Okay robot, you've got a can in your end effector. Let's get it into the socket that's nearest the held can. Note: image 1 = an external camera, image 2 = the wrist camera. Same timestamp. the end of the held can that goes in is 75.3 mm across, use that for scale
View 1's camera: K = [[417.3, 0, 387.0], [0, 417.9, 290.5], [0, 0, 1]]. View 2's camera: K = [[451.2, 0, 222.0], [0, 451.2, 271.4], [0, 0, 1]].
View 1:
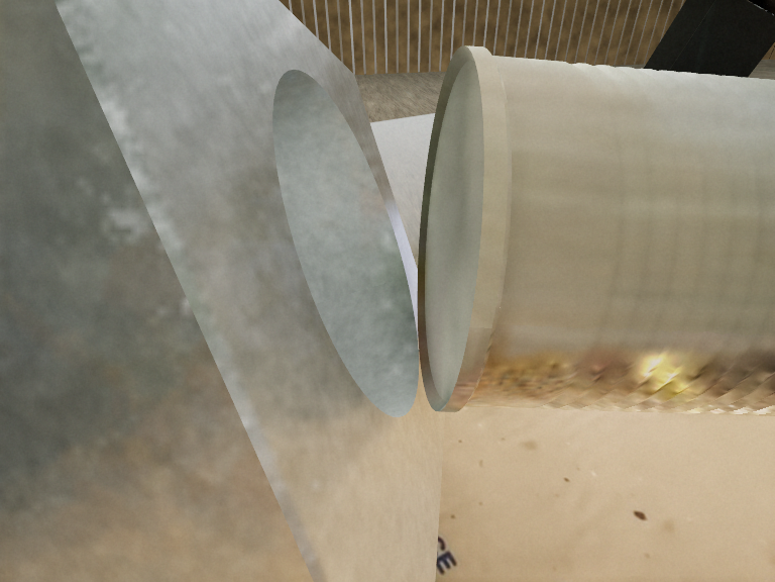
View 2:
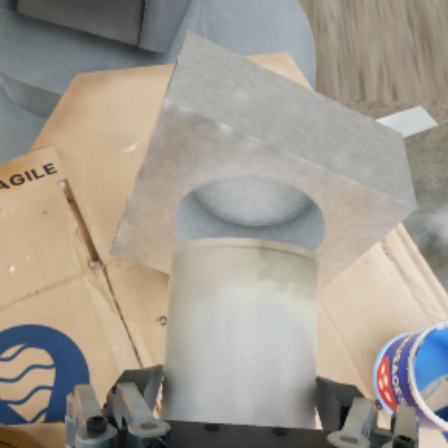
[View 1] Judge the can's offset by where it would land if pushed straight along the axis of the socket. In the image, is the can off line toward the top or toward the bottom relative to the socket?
Toward the bottom

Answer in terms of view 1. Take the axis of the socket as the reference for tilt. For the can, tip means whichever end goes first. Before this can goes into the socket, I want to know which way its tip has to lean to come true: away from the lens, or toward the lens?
Away from the lens

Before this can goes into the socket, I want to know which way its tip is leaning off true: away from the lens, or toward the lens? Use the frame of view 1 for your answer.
Toward the lens

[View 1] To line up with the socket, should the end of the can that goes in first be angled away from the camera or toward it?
away

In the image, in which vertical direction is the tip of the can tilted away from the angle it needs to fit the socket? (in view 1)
Up
